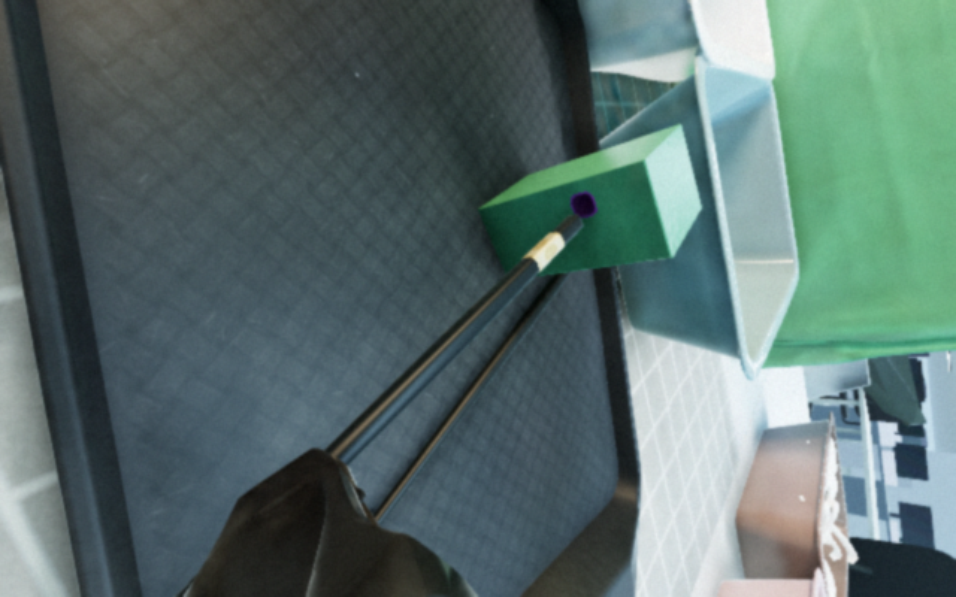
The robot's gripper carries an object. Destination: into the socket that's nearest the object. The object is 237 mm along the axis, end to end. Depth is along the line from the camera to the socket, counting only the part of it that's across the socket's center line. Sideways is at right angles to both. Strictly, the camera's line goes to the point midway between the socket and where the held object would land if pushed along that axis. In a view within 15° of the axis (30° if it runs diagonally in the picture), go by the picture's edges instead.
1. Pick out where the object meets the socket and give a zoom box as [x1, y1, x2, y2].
[490, 150, 640, 300]
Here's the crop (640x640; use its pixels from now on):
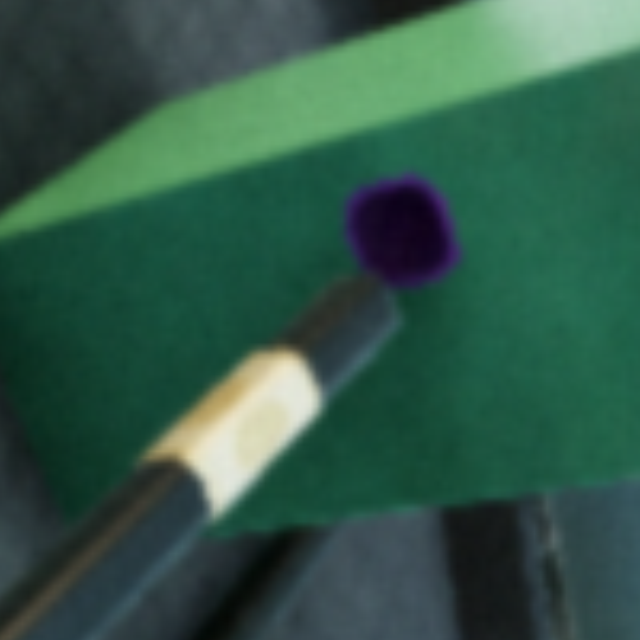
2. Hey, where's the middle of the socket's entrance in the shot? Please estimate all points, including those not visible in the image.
(400, 233)
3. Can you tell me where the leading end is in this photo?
(365, 303)
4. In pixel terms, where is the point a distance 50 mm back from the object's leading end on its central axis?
(94, 571)
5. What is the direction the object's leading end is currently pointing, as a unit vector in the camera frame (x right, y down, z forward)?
[0.59, -0.56, 0.58]
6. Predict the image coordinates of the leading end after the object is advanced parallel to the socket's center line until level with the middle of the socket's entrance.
(421, 249)
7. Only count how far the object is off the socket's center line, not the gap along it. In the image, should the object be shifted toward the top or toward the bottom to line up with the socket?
Toward the top
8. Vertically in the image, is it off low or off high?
Low
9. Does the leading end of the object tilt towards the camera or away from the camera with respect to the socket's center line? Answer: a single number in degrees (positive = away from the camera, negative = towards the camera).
-5.4
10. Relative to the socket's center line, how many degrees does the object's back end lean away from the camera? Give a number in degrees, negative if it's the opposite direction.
5.4
